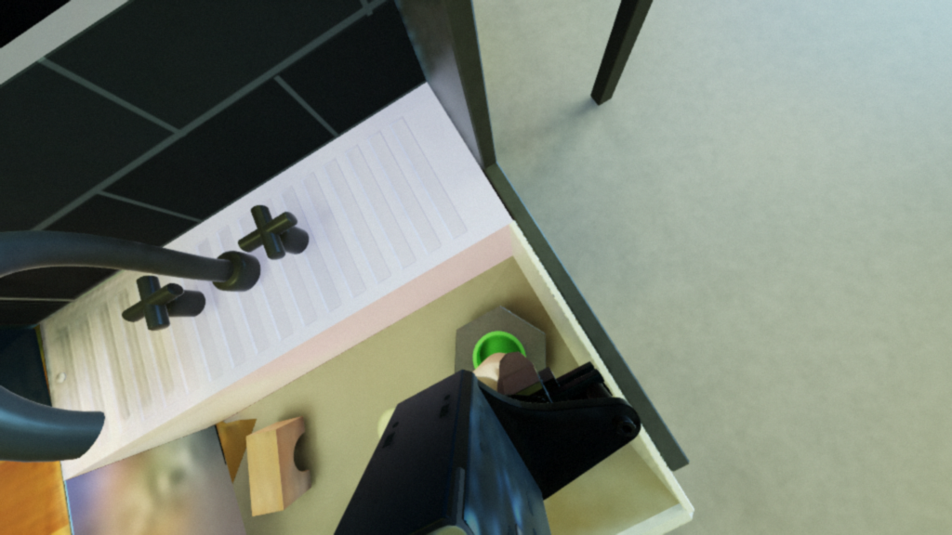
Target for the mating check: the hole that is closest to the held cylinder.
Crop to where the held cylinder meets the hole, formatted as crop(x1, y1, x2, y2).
crop(440, 320, 560, 440)
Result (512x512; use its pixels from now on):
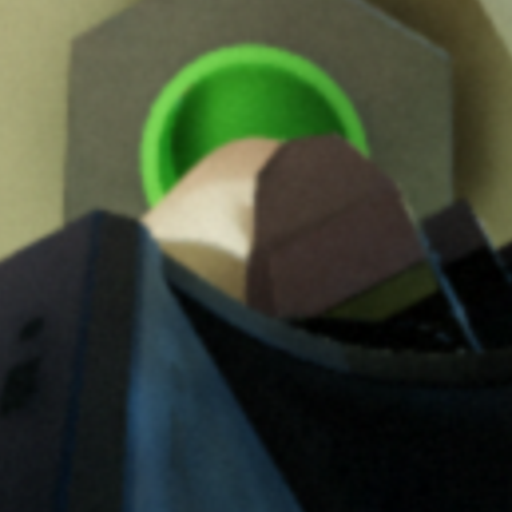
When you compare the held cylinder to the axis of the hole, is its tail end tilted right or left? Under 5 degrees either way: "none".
none
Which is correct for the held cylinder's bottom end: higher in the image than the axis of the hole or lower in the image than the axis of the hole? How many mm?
10.0 mm lower
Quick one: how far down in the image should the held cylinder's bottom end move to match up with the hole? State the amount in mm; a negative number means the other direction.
-10.0
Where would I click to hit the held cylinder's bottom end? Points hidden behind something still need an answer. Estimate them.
(259, 224)
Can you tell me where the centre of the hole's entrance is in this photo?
(253, 162)
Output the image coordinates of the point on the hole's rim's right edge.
(351, 164)
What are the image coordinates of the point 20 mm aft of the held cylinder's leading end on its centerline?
(248, 247)
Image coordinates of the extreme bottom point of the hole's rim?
(254, 264)
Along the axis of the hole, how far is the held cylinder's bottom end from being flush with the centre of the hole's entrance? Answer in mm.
Can't tell exactly when looking along the axis: about 0 to 18 mm. A look from the side would settle it.
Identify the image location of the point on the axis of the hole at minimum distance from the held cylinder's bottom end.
(252, 164)
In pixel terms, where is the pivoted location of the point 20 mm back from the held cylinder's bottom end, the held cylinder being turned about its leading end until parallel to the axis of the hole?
(251, 251)
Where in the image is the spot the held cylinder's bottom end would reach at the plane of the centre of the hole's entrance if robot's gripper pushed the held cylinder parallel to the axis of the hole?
(260, 220)
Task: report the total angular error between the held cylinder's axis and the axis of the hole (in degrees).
2
